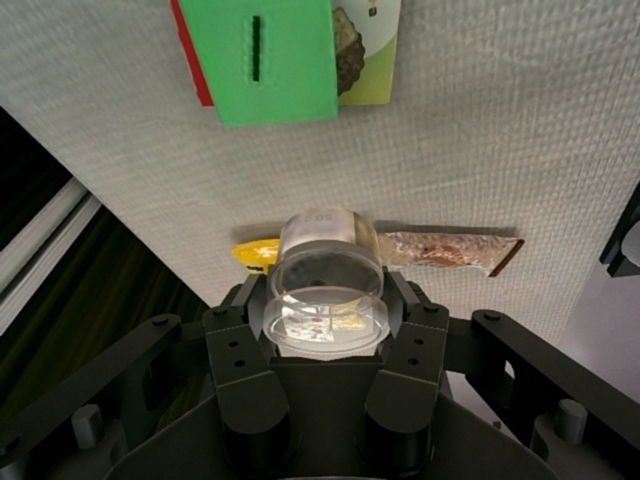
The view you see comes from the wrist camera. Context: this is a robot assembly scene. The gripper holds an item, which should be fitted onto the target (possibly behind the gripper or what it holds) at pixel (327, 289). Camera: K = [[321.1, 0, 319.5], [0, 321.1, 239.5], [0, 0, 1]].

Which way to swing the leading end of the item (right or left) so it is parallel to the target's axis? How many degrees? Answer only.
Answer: right, 1°
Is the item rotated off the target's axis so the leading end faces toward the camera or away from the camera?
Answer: toward
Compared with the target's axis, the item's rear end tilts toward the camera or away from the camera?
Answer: away
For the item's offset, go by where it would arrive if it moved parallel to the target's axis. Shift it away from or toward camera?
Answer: Toward
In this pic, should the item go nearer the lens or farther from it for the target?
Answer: Nearer
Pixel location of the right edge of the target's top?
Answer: (385, 289)
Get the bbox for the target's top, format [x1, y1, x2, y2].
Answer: [270, 250, 385, 318]
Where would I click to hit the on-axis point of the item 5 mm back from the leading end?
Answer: (326, 327)
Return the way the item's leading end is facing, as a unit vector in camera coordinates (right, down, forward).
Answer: [0.01, -0.78, 0.63]
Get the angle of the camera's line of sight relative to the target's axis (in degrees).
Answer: 55°
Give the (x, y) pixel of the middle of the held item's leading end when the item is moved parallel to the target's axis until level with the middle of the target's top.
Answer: (326, 296)
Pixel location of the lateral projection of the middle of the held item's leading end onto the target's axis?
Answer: (327, 311)
